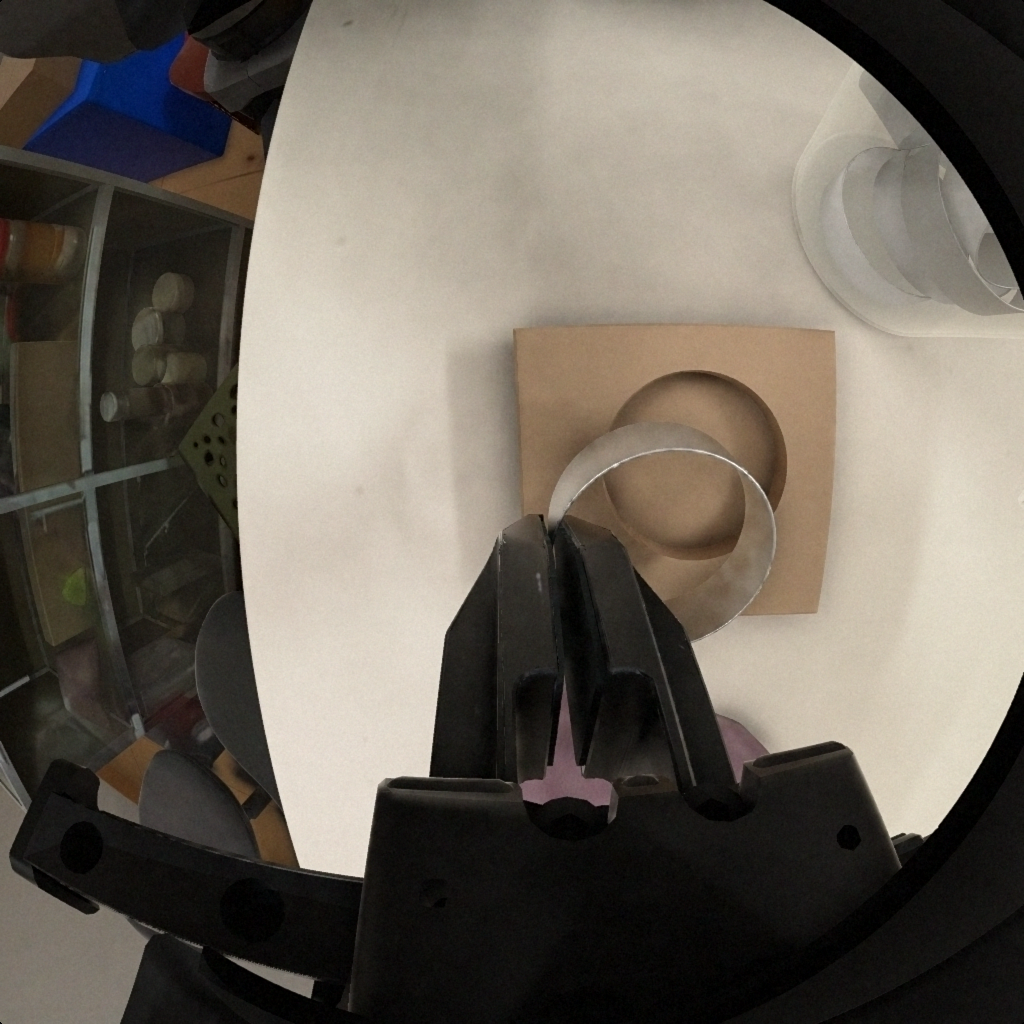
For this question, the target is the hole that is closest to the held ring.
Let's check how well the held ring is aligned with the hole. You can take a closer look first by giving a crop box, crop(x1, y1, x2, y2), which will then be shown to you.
crop(400, 220, 910, 730)
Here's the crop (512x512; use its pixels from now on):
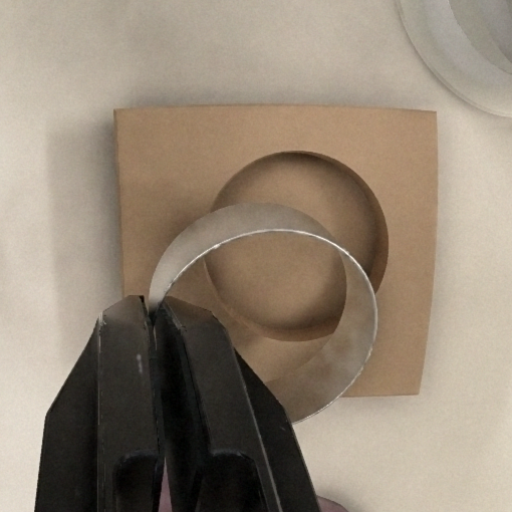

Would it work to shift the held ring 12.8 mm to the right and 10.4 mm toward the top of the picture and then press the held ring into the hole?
No. Tilt the held ring's tail end 7° to the left and 13° toward the top of the picture, pivoting on its leading end. Then make that move, and slide it straight in.

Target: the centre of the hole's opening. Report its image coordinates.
(298, 248)

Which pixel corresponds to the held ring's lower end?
(252, 302)

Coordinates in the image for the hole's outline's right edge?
(388, 254)

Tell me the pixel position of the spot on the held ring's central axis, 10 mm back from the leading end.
(260, 324)

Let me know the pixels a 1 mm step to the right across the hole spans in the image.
3.8

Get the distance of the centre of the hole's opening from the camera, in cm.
13.2 cm

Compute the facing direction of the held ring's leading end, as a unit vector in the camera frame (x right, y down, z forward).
[0.06, -0.44, 0.89]

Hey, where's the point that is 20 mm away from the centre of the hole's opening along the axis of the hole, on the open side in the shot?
(312, 262)

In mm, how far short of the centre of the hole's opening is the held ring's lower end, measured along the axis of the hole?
Can't tell exactly when looking along the axis: probably 11 to 25 mm. A side view would help.

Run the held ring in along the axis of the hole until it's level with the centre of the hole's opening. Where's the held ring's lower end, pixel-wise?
(247, 286)

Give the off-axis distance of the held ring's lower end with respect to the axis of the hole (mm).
16.5
